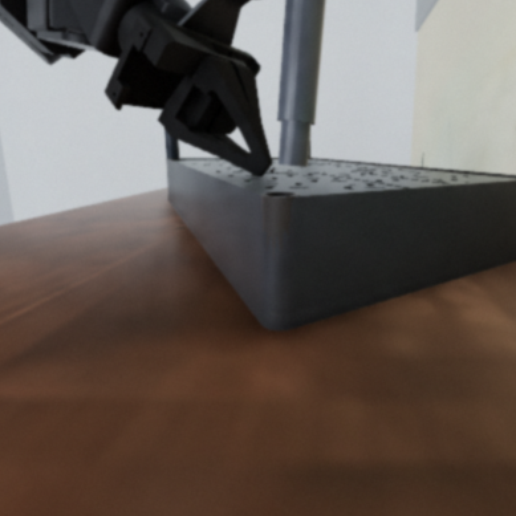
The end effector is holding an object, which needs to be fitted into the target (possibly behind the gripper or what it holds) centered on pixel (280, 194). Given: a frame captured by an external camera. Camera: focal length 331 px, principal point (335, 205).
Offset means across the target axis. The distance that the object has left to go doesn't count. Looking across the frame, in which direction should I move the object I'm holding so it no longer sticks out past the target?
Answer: To the left.
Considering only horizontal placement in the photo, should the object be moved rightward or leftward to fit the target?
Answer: It should be moved leftward.
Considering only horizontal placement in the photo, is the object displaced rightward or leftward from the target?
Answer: It's displaced rightward.
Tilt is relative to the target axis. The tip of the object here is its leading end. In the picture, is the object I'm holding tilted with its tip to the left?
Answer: Yes
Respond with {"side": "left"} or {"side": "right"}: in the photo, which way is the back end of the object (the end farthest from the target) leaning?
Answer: {"side": "right"}
